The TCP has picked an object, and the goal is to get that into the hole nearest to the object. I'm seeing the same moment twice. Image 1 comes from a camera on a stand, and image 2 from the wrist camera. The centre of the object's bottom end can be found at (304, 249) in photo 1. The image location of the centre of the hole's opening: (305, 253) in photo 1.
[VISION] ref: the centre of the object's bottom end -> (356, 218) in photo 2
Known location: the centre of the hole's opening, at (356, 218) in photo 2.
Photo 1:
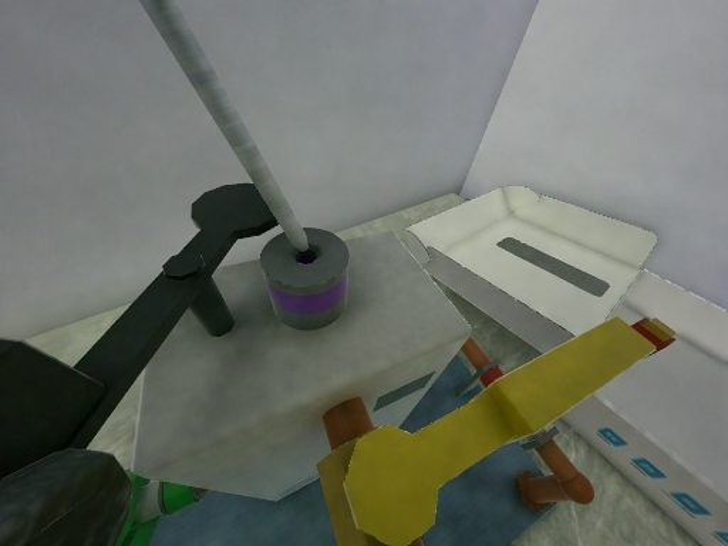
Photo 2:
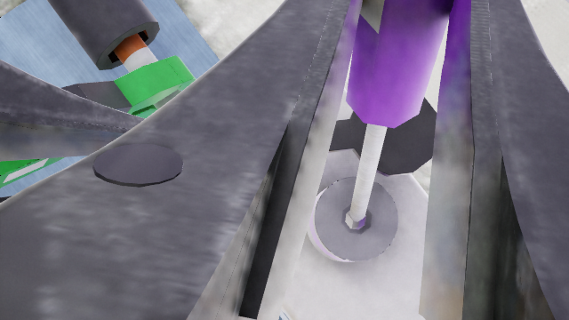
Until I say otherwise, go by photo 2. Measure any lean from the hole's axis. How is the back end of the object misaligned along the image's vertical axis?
Tilted up
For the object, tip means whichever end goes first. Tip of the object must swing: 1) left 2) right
1
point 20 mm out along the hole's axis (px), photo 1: (300, 197)
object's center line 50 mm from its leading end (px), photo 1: (180, 40)
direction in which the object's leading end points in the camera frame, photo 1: [0.27, 0.66, 0.70]
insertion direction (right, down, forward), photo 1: [-0.09, 0.69, 0.72]
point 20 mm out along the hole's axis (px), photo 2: (369, 214)
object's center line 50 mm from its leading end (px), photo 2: (373, 140)
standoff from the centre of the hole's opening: 2.3 mm
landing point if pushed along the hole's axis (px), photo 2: (355, 218)
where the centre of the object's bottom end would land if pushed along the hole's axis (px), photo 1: (305, 254)
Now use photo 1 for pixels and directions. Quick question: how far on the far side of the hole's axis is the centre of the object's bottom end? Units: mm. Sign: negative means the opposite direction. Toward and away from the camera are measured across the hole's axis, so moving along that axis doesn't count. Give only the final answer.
-0.5
